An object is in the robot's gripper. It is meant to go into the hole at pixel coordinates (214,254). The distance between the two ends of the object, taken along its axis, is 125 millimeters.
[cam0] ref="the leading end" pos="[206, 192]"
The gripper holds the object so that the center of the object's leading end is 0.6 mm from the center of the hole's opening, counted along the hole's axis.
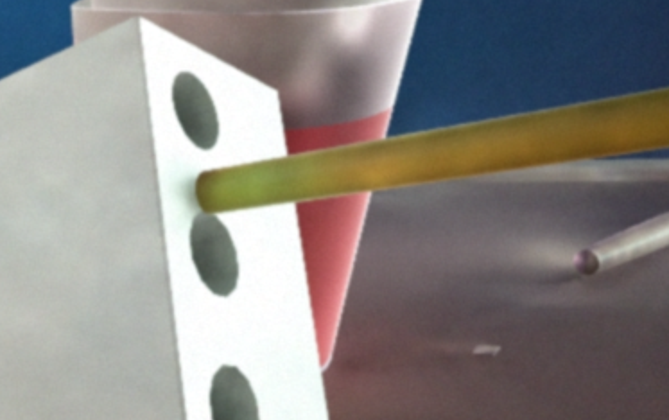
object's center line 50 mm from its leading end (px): [624, 123]
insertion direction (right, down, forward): [-0.77, 0.25, 0.59]
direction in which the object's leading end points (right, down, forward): [-0.79, 0.12, 0.60]
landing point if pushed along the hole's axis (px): [203, 194]
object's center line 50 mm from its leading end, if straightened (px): [610, 62]

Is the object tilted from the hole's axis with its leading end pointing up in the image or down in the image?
up

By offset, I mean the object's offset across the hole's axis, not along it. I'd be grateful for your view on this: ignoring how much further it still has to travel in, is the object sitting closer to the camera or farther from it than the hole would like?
farther

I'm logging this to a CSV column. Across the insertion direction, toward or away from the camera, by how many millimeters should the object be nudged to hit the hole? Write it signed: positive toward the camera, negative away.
1.6

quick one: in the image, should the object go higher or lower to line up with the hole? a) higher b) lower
b
